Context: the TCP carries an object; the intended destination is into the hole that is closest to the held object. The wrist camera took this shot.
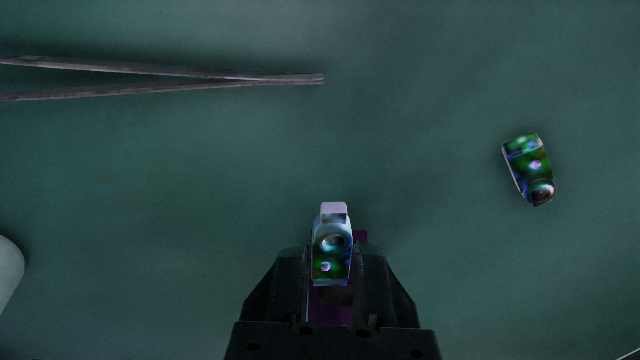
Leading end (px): (329, 277)
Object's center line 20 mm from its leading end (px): (332, 238)
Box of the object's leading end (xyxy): [311, 267, 347, 286]
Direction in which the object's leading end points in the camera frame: [-0.04, 0.76, 0.65]
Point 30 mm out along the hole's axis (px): (345, 236)
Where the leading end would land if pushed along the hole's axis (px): (328, 293)
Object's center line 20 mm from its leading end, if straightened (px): (331, 237)
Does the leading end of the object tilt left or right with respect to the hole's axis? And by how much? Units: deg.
1° left
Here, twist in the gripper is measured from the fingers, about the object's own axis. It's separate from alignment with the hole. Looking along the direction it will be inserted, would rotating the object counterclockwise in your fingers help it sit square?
No
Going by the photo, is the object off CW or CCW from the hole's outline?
It's off 3° CCW.
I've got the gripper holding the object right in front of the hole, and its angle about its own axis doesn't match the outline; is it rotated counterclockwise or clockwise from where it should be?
It's rotated 3° counterclockwise from where it should be.
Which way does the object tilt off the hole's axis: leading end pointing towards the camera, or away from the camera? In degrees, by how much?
1° away
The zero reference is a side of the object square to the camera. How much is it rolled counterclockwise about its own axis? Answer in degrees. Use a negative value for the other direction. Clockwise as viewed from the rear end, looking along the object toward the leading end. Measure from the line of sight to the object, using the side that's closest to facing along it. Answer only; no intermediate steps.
7
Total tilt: 1°
